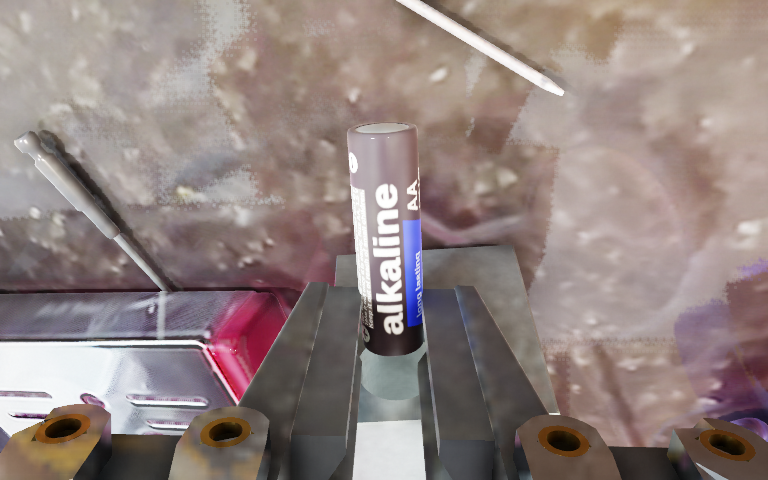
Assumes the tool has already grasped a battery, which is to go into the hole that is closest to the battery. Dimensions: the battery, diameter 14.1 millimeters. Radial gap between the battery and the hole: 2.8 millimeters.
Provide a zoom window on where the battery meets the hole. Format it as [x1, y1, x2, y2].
[280, 110, 650, 480]
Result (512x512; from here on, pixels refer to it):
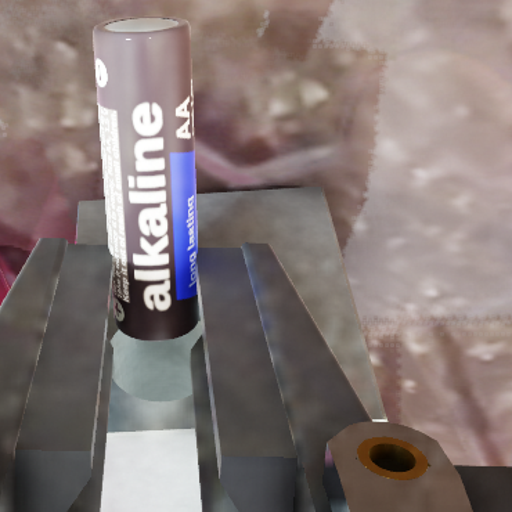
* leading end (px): [157, 326]
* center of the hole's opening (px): [162, 354]
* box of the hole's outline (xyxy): [106, 311, 219, 401]
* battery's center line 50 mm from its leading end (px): [140, 24]
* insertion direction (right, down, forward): [0.07, 0.77, 0.63]
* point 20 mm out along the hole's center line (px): [155, 273]
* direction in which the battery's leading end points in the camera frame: [0.05, 0.93, 0.36]
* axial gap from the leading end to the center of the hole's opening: 9 mm
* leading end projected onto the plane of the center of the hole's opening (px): [161, 361]
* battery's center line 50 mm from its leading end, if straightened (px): [133, 67]
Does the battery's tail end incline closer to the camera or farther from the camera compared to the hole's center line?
farther
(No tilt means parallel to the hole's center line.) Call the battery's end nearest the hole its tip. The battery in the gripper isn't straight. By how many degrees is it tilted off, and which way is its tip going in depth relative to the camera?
18°, tip toward the camera
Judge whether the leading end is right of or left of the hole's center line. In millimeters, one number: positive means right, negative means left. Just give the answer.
0
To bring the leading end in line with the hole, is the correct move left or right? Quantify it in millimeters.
0 mm
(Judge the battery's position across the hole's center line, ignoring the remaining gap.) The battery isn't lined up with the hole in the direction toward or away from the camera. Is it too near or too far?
Too near
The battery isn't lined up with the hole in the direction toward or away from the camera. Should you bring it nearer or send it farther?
Farther
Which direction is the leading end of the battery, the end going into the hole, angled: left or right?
left
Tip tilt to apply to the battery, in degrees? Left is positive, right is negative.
-2°
